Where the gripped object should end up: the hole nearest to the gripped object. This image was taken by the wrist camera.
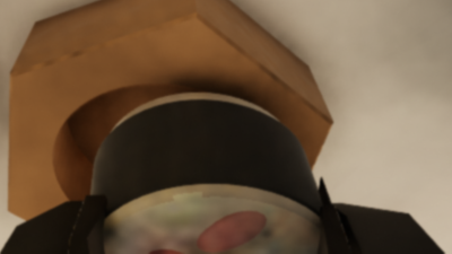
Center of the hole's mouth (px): (160, 171)
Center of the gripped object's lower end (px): (197, 159)
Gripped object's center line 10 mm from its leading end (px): (200, 205)
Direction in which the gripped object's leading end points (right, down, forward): [-0.02, -0.60, 0.80]
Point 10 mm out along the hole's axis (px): (160, 213)
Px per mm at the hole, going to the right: 5.7
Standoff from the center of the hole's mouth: 1.6 mm
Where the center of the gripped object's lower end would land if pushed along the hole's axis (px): (196, 153)
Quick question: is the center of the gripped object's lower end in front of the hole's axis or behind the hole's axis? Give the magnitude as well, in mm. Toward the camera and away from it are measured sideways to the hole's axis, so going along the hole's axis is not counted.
In front, 3.9 mm
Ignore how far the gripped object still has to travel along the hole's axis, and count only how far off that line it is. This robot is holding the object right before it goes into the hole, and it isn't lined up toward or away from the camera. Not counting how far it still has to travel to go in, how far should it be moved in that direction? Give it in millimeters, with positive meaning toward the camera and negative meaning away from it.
-3.9 mm
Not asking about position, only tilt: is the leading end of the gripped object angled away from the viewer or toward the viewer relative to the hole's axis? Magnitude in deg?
Toward, 3.8 degrees
